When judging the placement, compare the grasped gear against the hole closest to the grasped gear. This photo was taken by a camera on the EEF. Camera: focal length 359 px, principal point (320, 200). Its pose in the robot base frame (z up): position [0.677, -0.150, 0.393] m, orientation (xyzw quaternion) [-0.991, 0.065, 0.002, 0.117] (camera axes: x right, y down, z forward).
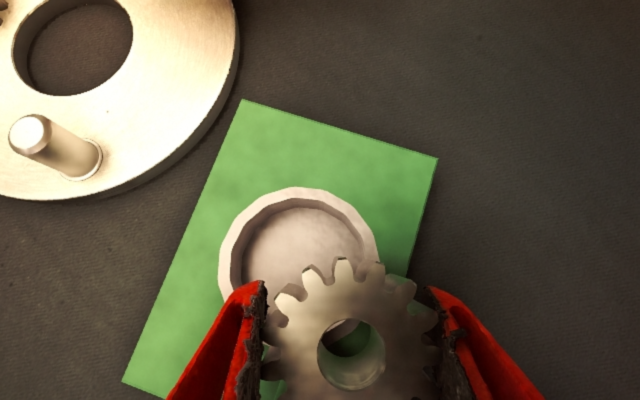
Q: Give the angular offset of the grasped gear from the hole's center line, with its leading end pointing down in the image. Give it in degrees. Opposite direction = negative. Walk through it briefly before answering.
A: Leading end at (344, 329)
20 mm back along its center line: (350, 348)
If it were straight, that would be at (348, 340)
The difference has a component of 8.2 px down in the image
At about 4.51 px/mm, that's 8.2 / 4.51 = 1.8 mm
Its tail end leans asin(1.8 / 20) = 5° that way, so its leading end points up in the image
=> -5
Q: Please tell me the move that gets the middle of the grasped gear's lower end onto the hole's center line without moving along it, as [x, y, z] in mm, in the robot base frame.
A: [-11.5, 20.5, 0.0]
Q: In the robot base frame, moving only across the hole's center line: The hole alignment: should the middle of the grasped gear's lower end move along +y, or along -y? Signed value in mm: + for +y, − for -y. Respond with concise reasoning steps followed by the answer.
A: Move right ≈ -14.1 mm, along [0.99, -0.13, 0.00]
Move down in the image ≈ -18.8 mm, along [-0.13, -0.99, 0.00]
y: -14.1 × -0.13 + -18.8 × -0.99 = 20.4 mm
=> +20.4
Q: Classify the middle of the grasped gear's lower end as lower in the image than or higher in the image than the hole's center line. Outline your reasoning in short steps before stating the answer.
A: Leading end at (344, 329), hole at (298, 265)
Gap along the axis ≈ 4.0 mm
Pushed straight in, it lands at (344, 328)
Its miss has a component of 63.2 px down in the image
Scale that way ≈ 3.35 px/mm
Offset = 63.2 / 3.35 = 18.9 mm
=> Lower
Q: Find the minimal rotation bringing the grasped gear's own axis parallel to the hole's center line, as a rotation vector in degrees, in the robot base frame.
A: [-5, 0, 0]
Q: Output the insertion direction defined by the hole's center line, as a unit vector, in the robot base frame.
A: [0.00, 0.00, -1.00]
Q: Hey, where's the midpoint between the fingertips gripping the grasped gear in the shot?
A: (347, 305)
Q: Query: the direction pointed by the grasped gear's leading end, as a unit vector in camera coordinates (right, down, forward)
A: [0.01, 0.14, 0.99]
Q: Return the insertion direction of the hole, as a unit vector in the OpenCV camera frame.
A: [0.02, 0.23, 0.97]
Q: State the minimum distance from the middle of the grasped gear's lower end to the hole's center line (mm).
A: 23.5
